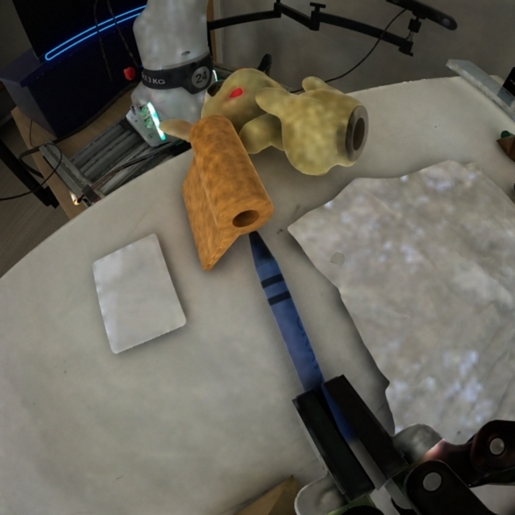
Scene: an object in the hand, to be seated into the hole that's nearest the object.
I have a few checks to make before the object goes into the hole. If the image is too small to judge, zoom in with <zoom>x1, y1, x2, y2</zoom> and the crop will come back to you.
<zoom>190, 200, 340, 350</zoom>
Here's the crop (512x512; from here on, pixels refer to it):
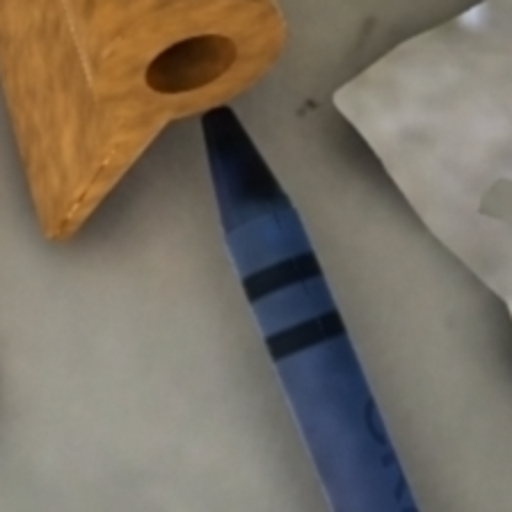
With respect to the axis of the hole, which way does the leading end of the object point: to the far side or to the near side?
near side
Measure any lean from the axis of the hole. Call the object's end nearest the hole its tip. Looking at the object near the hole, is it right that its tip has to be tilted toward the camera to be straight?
No
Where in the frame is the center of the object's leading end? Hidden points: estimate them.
(214,111)
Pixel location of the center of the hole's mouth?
(191,65)
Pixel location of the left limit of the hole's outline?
(146,83)
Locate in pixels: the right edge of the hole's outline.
(236,46)
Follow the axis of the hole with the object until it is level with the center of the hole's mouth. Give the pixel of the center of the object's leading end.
(194,62)
